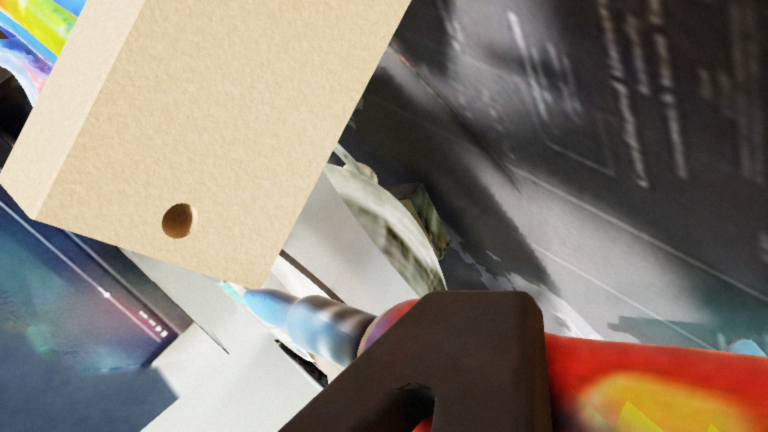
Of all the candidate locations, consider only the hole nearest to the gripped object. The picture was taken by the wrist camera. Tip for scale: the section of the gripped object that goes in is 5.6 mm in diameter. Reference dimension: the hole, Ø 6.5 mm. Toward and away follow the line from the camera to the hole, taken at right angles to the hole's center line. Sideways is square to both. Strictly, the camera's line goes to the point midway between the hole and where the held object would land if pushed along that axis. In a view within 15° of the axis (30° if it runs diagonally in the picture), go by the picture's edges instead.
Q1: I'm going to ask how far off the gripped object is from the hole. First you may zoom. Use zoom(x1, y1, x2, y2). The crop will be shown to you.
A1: zoom(120, 102, 450, 432)
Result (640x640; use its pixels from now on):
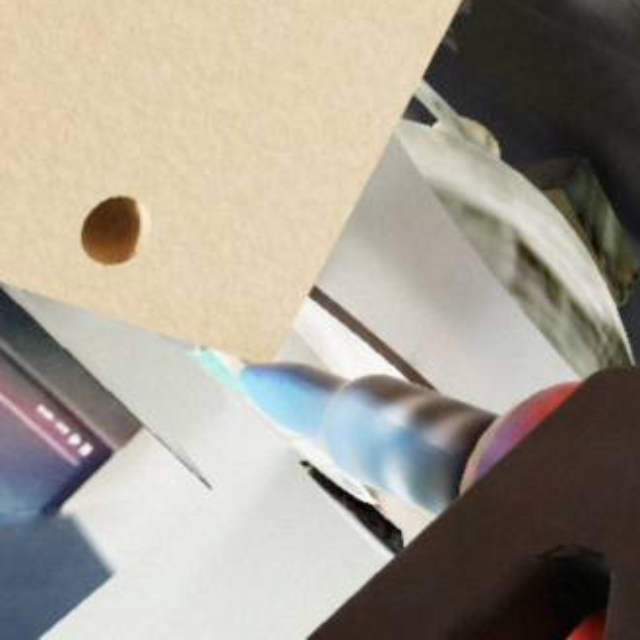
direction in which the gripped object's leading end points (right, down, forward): [-0.70, -0.17, 0.70]
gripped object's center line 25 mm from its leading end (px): (447, 457)
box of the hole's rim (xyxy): [80, 196, 150, 265]
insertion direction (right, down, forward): [-0.60, -0.36, 0.71]

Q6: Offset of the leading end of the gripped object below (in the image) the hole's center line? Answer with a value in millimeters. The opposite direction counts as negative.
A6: 2
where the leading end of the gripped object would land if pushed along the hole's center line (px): (162, 302)
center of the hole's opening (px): (116, 231)

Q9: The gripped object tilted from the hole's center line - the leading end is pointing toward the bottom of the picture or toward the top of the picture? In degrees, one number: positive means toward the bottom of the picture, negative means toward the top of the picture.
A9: 12

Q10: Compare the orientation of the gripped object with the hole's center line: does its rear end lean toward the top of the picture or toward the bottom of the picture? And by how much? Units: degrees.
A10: up, 12°
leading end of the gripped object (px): (245, 375)
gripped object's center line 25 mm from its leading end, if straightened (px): (415, 522)
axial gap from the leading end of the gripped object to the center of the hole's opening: 15 mm

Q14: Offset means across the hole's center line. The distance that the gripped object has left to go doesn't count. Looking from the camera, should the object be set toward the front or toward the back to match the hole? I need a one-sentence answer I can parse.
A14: It should be set toward the front.

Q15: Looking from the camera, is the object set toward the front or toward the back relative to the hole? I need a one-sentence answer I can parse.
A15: It is set toward the back.
